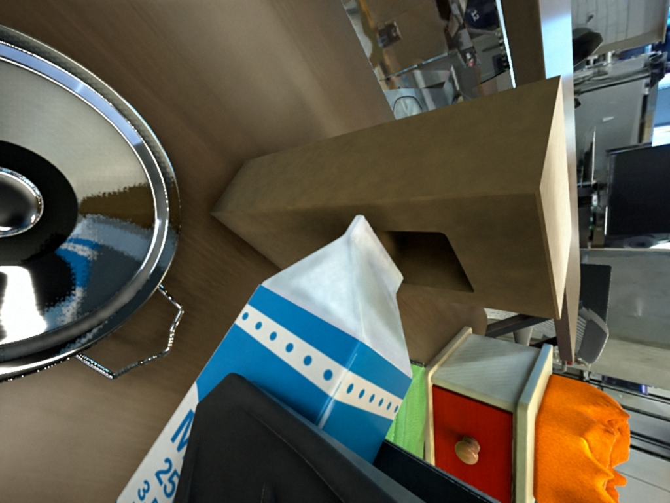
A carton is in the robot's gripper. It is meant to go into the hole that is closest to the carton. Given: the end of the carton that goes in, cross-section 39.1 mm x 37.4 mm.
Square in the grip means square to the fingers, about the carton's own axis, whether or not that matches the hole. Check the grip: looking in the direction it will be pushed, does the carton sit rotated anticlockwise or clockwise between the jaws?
It sits rotated clockwise between the jaws.
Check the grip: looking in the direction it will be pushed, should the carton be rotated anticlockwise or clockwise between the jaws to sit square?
It should be rotated anticlockwise between the jaws.
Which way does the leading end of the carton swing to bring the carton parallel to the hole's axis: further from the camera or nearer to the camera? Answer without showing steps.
Further
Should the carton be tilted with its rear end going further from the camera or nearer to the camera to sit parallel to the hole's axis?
Nearer
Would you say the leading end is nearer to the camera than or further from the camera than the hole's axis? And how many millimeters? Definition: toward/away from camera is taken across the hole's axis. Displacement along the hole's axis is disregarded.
Nearer, 17.3 mm
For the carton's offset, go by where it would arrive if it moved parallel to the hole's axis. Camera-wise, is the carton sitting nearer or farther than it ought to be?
nearer
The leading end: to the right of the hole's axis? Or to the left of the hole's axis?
Left
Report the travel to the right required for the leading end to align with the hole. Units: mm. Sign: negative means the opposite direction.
9.7
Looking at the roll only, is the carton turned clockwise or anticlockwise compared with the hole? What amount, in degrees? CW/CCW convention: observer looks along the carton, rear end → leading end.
Clockwise, 7°
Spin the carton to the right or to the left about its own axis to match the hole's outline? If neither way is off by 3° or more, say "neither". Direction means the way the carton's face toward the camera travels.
Left
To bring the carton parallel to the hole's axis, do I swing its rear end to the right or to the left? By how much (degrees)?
Right, 7°
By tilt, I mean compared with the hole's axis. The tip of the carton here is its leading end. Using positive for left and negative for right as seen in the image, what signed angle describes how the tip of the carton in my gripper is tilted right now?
-7°
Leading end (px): (384, 248)
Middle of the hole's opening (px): (409, 261)
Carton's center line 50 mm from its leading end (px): (301, 394)
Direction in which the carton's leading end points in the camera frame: [0.50, -0.83, 0.25]
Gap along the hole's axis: 7.1 mm
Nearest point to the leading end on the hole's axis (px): (403, 278)
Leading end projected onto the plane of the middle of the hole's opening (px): (391, 230)
